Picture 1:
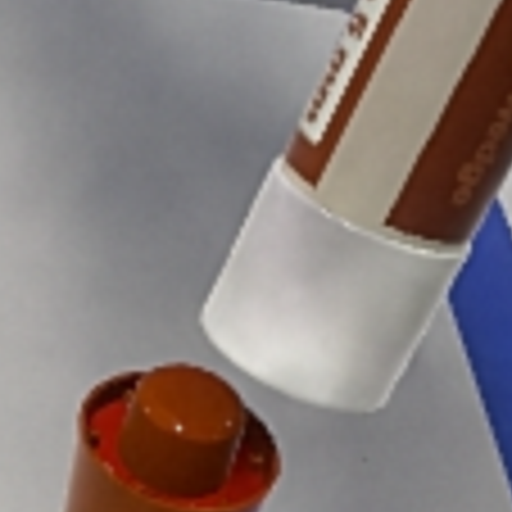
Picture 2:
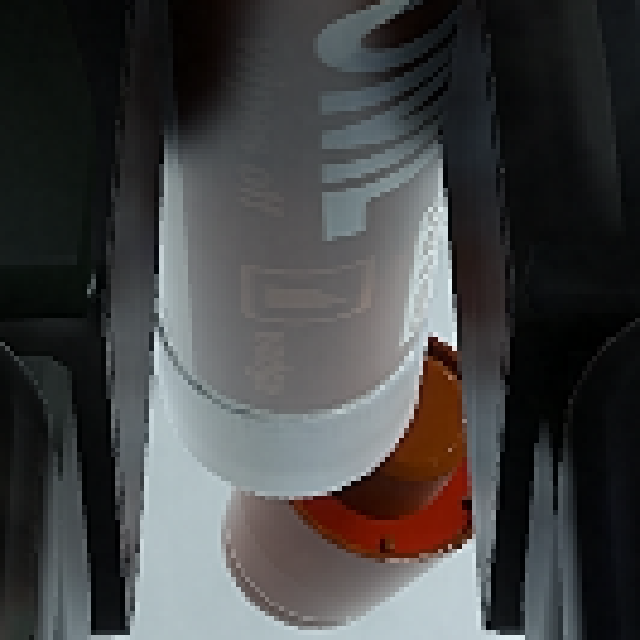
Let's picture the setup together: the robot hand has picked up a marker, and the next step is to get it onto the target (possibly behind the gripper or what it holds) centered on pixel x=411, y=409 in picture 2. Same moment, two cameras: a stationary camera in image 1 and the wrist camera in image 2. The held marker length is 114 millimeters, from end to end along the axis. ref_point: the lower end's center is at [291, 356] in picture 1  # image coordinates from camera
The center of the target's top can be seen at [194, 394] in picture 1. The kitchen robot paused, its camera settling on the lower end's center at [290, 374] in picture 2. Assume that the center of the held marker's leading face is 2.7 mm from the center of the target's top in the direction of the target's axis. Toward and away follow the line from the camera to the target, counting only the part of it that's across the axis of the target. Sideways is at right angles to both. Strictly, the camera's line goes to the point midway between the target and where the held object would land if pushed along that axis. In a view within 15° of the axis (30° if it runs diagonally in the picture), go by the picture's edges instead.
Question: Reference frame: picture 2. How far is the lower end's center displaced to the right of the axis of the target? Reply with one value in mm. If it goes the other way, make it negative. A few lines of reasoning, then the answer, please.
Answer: Lower end at [290, 374], target at [411, 409]
Gap along the axis ≈ 2.7 mm
Pushed straight on, it lands at [280, 390]
Its miss has a component of 132.7 px to the left
Scale that way ≈ 13.65 px/mm
Offset = 132.7 / 13.65 = 9.7 mm
=> -9.7
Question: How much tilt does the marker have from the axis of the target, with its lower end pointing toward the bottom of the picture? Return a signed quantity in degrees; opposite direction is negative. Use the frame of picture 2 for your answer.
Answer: -5
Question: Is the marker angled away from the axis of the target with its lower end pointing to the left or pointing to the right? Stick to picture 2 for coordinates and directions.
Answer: right
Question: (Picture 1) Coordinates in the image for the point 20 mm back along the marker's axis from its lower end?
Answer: [390, 167]
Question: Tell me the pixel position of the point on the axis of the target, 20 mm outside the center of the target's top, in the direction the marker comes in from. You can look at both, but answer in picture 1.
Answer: [255, 216]
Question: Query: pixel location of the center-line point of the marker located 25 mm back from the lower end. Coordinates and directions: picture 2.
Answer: [295, 235]
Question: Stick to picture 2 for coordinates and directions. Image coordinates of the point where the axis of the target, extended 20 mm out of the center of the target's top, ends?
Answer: [502, 290]
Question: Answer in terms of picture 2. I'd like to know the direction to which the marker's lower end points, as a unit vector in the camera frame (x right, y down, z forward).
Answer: [-0.07, 0.45, 0.89]
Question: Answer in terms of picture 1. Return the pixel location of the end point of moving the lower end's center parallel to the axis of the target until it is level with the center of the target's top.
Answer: [283, 378]
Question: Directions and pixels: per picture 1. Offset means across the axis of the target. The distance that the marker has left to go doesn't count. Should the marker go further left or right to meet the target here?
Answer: left
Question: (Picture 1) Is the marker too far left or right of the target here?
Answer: right
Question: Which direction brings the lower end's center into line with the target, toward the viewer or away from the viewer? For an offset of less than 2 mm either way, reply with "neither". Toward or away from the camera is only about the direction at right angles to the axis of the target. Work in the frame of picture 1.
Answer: toward
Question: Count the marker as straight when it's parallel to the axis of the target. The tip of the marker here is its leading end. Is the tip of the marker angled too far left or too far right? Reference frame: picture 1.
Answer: Too far left
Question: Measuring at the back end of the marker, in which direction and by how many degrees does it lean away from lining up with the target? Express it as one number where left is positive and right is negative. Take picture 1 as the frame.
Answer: -6°
